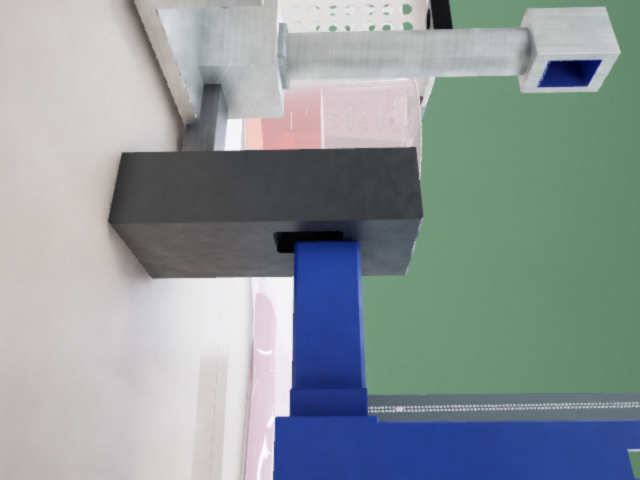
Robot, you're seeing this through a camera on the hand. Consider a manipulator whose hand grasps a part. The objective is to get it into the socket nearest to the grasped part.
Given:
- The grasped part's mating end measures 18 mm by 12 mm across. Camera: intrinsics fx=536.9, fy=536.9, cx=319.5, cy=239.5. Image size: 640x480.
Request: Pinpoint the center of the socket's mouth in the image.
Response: (309, 242)

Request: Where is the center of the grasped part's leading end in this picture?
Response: (327, 248)

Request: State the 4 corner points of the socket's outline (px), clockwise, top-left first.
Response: (272, 231), (343, 230), (342, 252), (277, 253)

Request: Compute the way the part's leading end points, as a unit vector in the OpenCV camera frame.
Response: [0.00, -0.89, 0.46]

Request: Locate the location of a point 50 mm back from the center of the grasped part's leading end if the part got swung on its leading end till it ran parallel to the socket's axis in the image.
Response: (329, 434)

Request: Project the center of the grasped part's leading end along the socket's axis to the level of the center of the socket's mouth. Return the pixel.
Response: (327, 245)

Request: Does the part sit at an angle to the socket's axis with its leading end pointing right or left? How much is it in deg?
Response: 0°

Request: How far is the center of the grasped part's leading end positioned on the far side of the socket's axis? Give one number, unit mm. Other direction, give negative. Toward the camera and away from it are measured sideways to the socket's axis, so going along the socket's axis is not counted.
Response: 1.6

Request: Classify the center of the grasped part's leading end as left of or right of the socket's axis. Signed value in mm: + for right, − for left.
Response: 5.2

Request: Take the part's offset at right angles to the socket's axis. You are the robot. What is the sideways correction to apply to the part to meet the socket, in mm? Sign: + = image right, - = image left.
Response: -5.2 mm
